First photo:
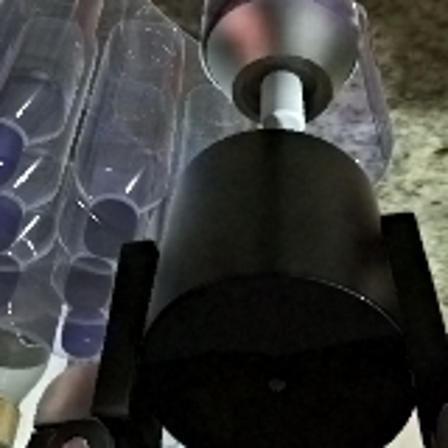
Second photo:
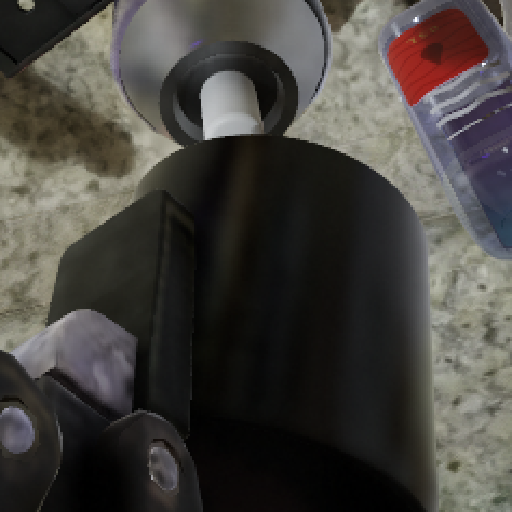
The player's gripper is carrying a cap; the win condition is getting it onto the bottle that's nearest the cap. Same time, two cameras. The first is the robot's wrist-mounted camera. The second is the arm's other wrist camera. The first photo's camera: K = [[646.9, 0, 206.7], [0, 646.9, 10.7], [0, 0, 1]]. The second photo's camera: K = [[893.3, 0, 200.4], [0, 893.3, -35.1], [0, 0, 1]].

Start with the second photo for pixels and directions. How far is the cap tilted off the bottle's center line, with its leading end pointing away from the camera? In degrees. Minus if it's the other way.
-7
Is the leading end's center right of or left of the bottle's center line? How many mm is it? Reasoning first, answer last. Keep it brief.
Leading end at (273, 244), bottle at (234, 140)
Gap along the axis ≈ 27.8 mm
Pushed straight on, it lands at (255, 147)
Its miss has a component of 19.0 px right
Scale that way ≈ 5.01 px/mm
Offset = 19.0 / 5.01 = 3.8 mm
Answer: 3.8 mm right
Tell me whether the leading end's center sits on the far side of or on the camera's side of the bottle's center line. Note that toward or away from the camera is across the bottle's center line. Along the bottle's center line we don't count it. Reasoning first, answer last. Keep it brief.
The second photo: leading end at (273, 244), bottle at (234, 140)
The first photo: leading end at (273, 217), bottle at (283, 127)
Let g be the gap along the axis, d the offset away from the second photo's camera, and s the offset to the right in the second photo
s ≈ 3.8 mm
In the second photo it looks 18.3 mm out along the axis: 0.59 g + 0.81 d - 0.01 s = 18.3
In the first photo it looks 22.0 mm out along the axis: 0.73 g - 0.28 d + 0.62 s = 22.0
Solving: g = 27.8 mm, d = 2.4 mm
Answer: Far side
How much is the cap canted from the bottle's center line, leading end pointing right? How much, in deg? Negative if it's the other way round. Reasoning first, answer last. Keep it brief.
Leading end at (273, 244)
30 mm back along its center line: (251, 410)
If it were straight, that would be at (301, 393)
The difference has a component of 52.6 px left
At about 7.0 px/mm, that's 52.6 / 7.0 = 7.5 mm
Its tail end leans asin(7.5 / 30) = 14° that way, so its leading end points right
Answer: 14
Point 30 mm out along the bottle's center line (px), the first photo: (288, 218)
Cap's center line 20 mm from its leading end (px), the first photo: (274, 277)
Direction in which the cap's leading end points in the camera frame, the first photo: [0.08, -0.36, 0.93]
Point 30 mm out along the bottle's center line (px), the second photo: (251, 246)
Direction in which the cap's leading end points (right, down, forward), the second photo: [0.17, -0.54, 0.82]
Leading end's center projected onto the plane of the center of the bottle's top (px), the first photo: (270, 134)
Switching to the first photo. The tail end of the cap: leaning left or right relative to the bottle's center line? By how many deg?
0°
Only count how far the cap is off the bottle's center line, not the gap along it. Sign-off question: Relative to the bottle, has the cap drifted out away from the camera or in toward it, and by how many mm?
Out away from the camera, 2.6 mm
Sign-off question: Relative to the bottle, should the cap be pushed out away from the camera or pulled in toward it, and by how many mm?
In toward the camera, 2.6 mm
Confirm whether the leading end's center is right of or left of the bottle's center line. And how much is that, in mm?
3.6 mm left
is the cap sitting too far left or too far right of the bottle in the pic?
too far left
